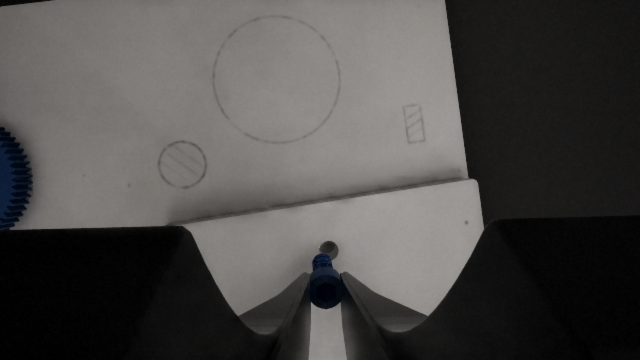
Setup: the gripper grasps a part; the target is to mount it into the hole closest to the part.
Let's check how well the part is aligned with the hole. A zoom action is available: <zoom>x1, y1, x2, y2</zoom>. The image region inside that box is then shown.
<zoom>260, 210, 360, 310</zoom>
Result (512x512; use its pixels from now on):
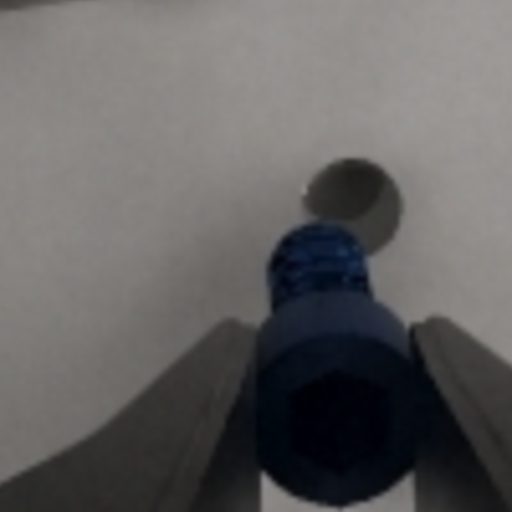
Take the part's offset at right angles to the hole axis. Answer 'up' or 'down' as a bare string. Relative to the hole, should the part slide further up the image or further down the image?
up
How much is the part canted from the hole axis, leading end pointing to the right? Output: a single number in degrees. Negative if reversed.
+1
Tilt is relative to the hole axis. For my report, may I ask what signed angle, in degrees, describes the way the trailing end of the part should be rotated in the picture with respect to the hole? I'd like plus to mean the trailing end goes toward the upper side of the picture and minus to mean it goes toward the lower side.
+7°
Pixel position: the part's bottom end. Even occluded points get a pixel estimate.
[316, 267]
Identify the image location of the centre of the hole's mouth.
[352, 209]
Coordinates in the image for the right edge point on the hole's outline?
[401, 208]
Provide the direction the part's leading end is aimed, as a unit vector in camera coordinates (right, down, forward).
[-0.05, -0.14, 0.99]
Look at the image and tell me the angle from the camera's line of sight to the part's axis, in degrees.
21 deg
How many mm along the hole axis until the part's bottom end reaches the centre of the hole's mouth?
Unclear from nearly end-on: probably 2 to 20 mm. A side view would help.
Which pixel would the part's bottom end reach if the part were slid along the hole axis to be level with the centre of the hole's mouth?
[305, 226]
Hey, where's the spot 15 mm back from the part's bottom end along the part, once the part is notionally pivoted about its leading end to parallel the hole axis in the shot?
[331, 319]
